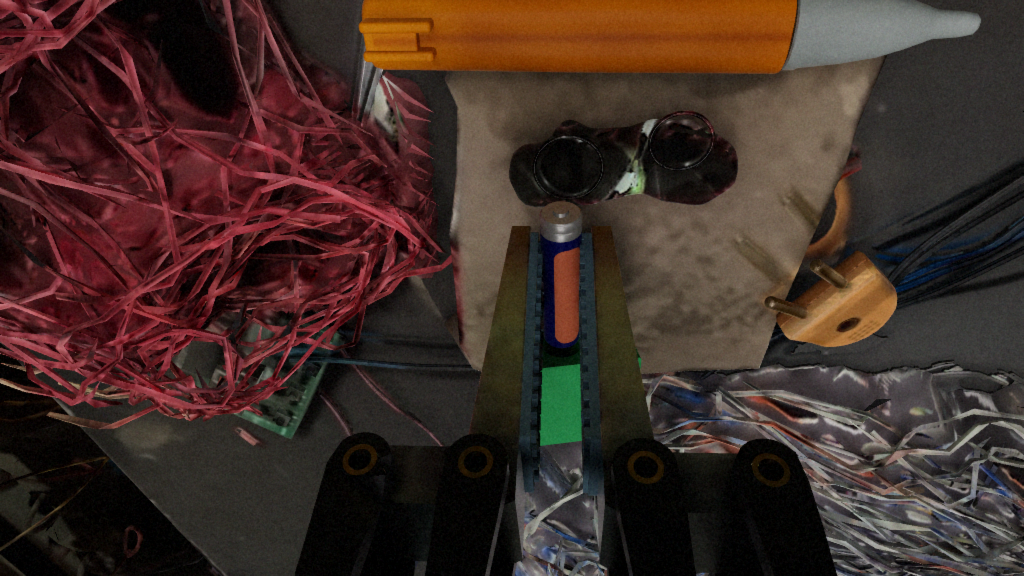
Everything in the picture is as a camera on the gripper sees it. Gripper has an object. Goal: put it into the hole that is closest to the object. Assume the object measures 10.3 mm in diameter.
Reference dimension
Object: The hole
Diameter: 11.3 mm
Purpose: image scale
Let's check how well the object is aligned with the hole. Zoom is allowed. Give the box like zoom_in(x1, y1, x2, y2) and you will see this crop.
zoom_in(470, 220, 660, 410)
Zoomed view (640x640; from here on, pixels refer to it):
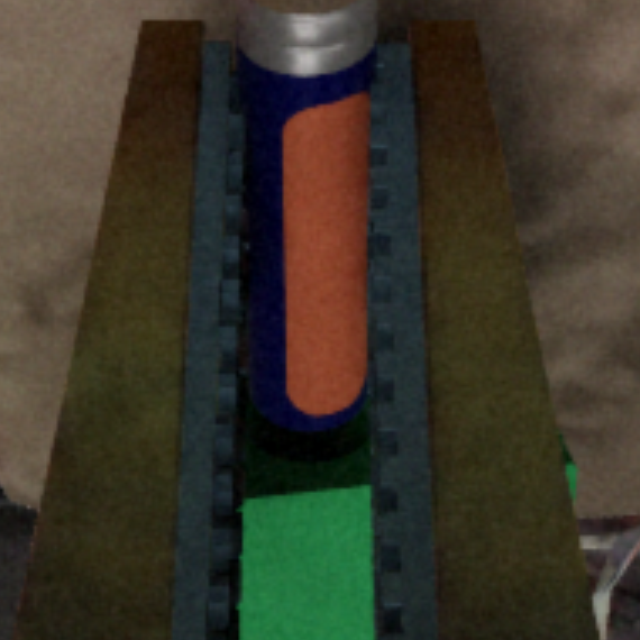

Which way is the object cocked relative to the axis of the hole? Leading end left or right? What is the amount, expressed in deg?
Right, 1.3°

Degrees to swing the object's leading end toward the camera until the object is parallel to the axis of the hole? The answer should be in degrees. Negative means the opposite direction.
9.3

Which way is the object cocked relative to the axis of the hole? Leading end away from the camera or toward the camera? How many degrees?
Away, 9.3°

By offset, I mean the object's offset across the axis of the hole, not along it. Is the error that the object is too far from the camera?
No

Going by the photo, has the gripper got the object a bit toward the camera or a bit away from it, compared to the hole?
A bit toward the camera, 2.0 mm.
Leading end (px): [309, 390]
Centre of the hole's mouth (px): [307, 420]
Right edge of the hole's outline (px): [372, 422]
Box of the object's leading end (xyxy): [248, 346, 370, 436]
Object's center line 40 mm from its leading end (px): [306, 14]
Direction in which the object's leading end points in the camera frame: [0.06, 0.73, 0.68]
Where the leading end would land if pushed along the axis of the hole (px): [308, 435]
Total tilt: 9.4°
